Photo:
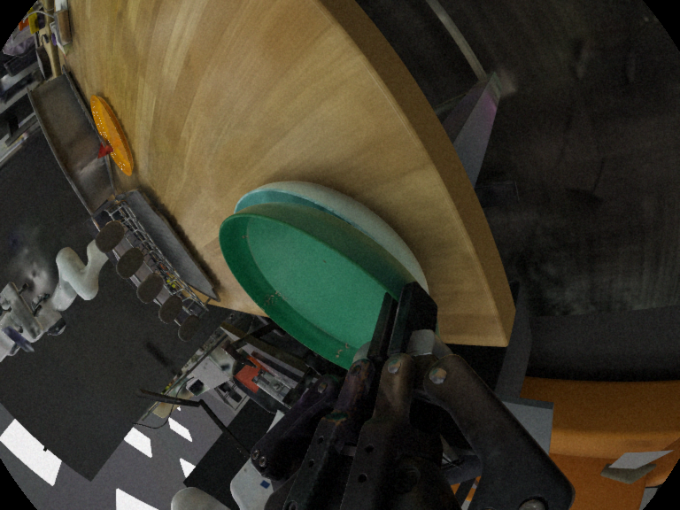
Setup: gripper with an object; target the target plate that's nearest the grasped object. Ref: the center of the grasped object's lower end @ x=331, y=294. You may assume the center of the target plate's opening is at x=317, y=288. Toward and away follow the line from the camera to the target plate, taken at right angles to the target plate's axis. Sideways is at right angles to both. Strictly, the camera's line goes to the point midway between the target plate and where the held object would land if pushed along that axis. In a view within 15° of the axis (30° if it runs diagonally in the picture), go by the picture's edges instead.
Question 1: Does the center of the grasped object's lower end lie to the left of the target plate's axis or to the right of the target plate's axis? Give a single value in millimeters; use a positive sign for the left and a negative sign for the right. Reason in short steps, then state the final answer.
Leading end at x=331, y=294, target plate at x=317, y=288
Gap along the axis ≈ 2.2 mm
Pushed straight in, it lands at x=333, y=292
Its miss has a component of 14.5 px to the right
Scale that way ≈ 1.29 px/mm
Offset = 14.5 / 1.29 = 11.2 mm
Final answer: -11.2
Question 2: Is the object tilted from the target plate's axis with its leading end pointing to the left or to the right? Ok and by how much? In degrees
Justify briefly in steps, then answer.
Leading end at x=331, y=294
20 mm back along its center line: x=316, y=314
If it were straight, that would be at x=316, y=314
The difference has a component of 0.3 px to the right
At about 1.38 px/mm, that's 0.3 / 1.38 = 0.2 mm
Its tail end leans asin(0.2 / 20) = 1° that way, so its leading end points to the left
Final answer: 1° left
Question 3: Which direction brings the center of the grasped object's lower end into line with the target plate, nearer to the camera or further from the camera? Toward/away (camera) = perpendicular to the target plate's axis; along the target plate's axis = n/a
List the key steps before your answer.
Leading end at x=331, y=294, target plate at x=317, y=288
Gap along the axis ≈ 2.2 mm
Pushed straight in, it lands at x=333, y=292
Its miss has a component of 6.9 px nearer to the camera
Scale that way ≈ 0.54 px/mm
Offset = 6.9 / 0.54 = 12.8 mm
Final answer: further
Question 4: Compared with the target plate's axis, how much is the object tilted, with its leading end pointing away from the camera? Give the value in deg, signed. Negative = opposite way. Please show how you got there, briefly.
If it were straight, the object would be seen about 65° from end-on
It's seen about 65° from end-on
Its tail end leans 65 - 65 = 0°
Final answer: 0
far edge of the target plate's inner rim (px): x=298, y=316
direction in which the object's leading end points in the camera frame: [0.52, -0.67, 0.53]
